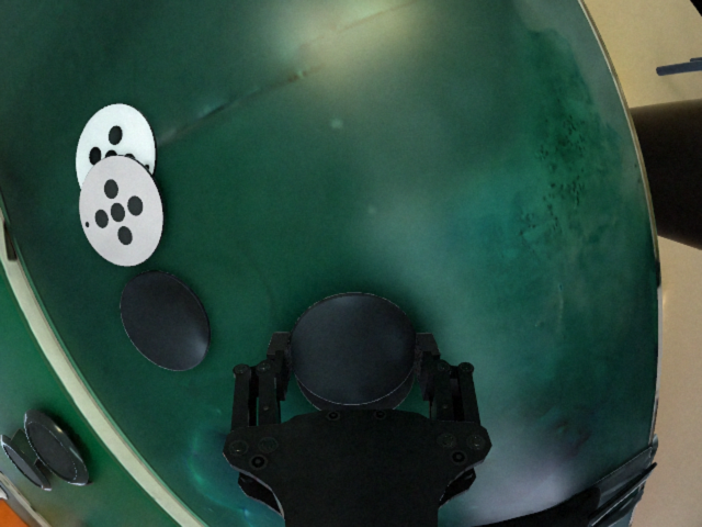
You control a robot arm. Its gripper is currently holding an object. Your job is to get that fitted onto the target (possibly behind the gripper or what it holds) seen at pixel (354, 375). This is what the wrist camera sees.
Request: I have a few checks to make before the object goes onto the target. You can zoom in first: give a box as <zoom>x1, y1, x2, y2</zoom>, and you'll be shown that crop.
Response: <zoom>230, 200, 480, 450</zoom>
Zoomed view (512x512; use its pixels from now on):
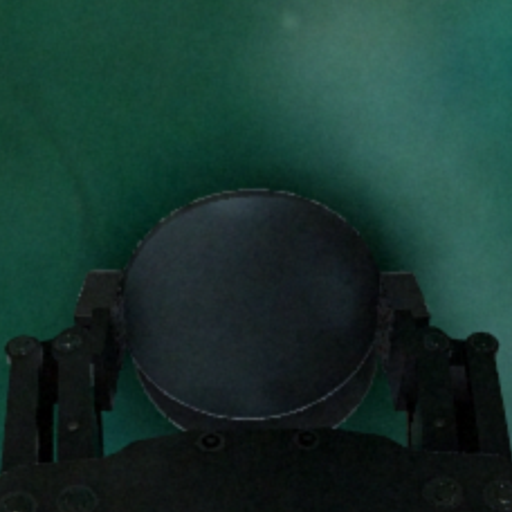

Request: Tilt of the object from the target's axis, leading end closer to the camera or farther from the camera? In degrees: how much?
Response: 1.1° closer

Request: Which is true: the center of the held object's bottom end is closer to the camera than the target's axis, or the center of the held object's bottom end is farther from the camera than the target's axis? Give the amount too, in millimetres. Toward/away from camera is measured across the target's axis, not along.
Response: 16.9 mm closer

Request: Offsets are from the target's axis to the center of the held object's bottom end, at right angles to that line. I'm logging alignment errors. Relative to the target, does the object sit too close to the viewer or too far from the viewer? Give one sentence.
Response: It sits too close to the viewer.

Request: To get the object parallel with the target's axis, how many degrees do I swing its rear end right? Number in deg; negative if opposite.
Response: -5.0

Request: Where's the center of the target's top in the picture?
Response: (254, 359)

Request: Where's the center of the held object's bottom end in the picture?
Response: (251, 310)

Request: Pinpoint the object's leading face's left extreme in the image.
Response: (119, 304)

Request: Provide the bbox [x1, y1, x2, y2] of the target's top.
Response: [132, 247, 379, 452]

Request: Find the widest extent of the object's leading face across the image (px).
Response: 263

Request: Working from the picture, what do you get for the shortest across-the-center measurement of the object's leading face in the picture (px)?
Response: 222

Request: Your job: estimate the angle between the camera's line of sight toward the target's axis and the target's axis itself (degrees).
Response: 33.5

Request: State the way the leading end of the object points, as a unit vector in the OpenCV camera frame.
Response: [-0.04, -0.29, 0.96]

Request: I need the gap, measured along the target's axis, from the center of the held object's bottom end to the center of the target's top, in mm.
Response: 4.5

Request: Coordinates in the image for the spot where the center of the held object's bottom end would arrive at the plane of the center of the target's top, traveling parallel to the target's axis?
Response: (252, 301)
